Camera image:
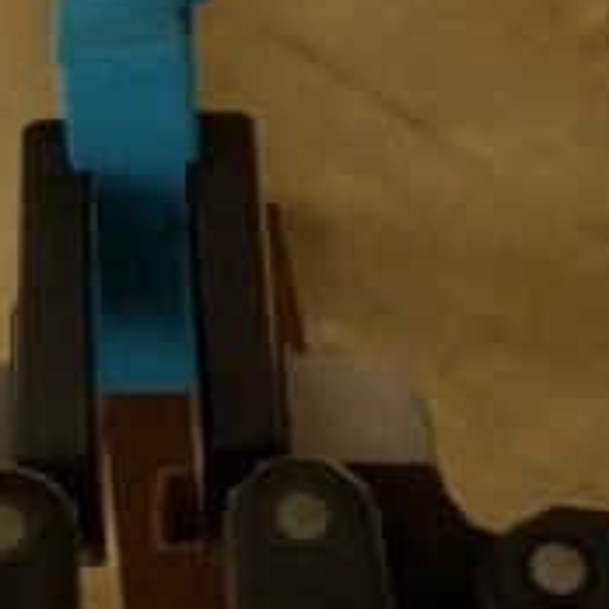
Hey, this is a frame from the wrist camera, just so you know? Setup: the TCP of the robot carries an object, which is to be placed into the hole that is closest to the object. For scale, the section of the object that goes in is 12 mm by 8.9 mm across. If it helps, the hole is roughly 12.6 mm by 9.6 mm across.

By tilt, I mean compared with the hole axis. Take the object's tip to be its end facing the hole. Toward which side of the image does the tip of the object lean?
Left
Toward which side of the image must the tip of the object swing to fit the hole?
Right
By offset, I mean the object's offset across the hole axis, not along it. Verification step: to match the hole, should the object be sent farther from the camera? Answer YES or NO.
NO
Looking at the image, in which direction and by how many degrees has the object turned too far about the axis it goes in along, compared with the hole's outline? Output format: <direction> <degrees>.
clockwise 6
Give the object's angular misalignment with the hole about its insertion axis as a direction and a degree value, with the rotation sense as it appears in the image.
clockwise 6 deg
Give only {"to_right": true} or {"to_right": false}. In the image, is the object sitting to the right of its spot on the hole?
{"to_right": false}
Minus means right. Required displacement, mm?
-5.0 mm
